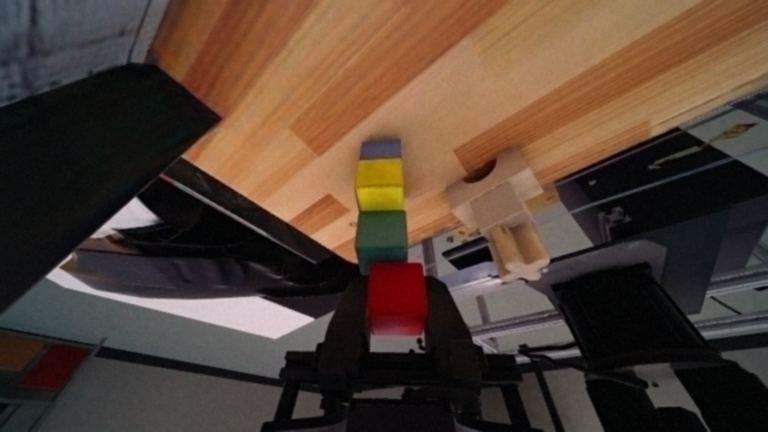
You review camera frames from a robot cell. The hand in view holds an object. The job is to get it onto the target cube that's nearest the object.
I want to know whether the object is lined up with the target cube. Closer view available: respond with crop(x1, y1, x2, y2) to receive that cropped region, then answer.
crop(330, 210, 470, 350)
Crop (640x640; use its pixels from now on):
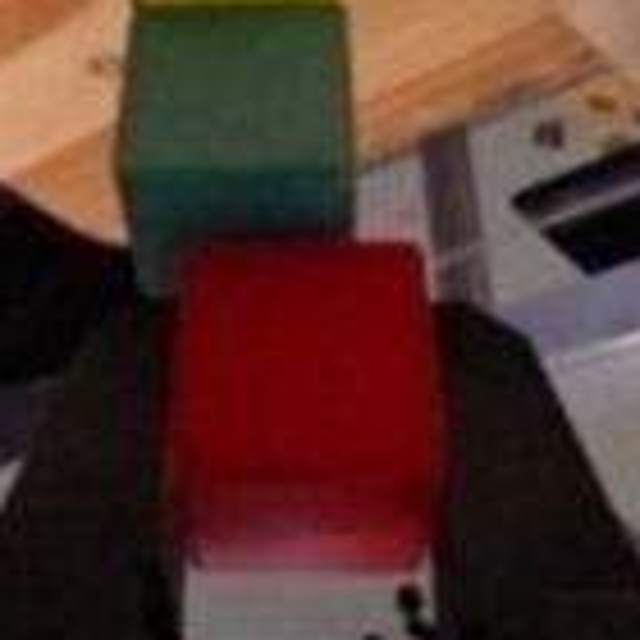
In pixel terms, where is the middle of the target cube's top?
(240, 240)
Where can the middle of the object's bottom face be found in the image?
(303, 301)
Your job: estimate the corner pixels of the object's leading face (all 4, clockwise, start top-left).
(184, 237), (422, 235), (406, 357), (201, 357)
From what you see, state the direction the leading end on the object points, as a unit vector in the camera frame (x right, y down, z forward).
[0.02, -0.71, 0.70]
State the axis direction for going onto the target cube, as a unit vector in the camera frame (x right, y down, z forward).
[0.02, -0.72, 0.69]
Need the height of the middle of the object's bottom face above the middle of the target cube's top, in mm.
3 mm
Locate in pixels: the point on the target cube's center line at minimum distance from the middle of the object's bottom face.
(239, 258)
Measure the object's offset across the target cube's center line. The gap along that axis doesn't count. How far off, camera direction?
10 mm too far from the camera.
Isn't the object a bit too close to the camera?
No
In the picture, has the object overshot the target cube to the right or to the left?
It has overshot to the right.
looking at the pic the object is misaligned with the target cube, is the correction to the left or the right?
to the left
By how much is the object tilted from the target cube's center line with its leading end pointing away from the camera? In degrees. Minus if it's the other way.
1
